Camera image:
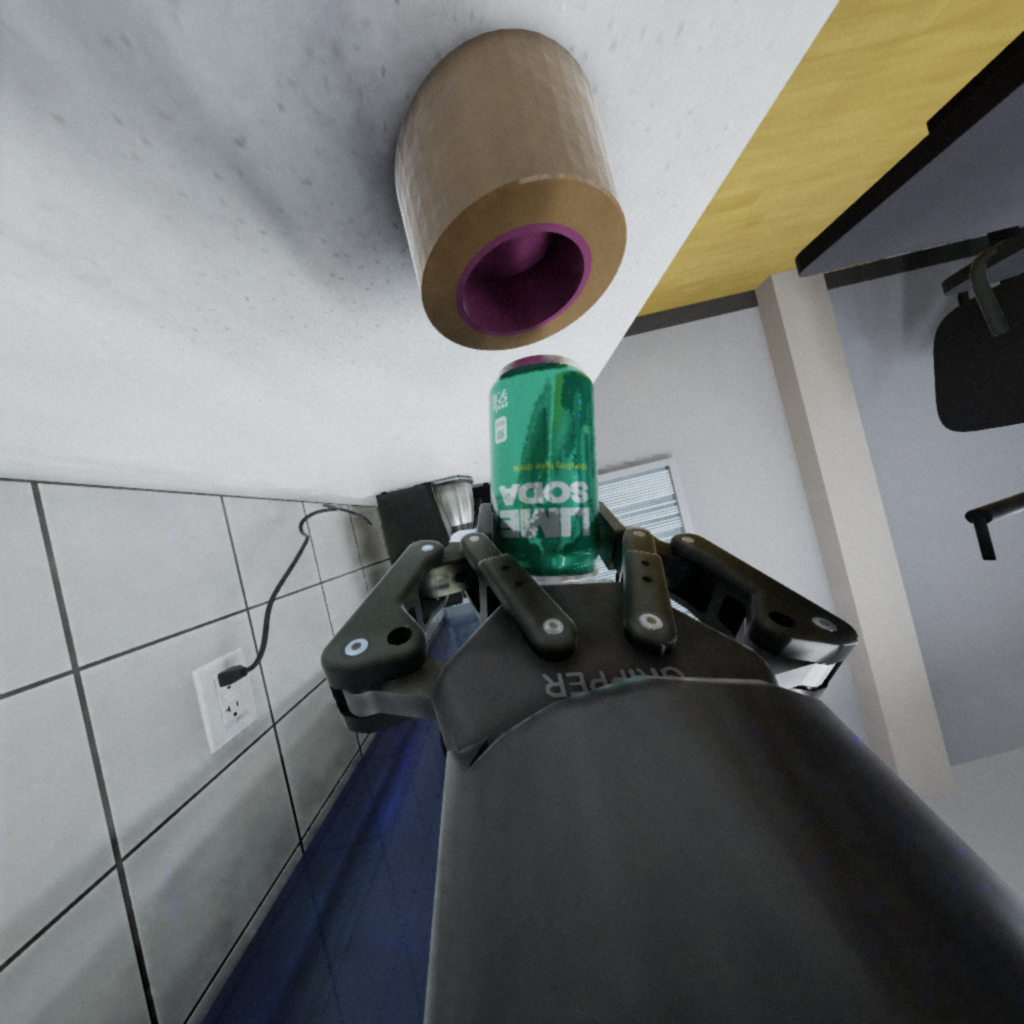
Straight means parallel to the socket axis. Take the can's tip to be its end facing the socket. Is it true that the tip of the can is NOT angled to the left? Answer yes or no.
yes
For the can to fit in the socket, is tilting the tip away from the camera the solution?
No
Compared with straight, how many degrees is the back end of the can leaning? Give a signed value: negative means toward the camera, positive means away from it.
-4°
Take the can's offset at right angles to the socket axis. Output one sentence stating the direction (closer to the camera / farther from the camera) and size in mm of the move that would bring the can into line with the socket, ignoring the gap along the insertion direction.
Move it 21.8 mm closer to the camera.
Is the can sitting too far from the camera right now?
Yes
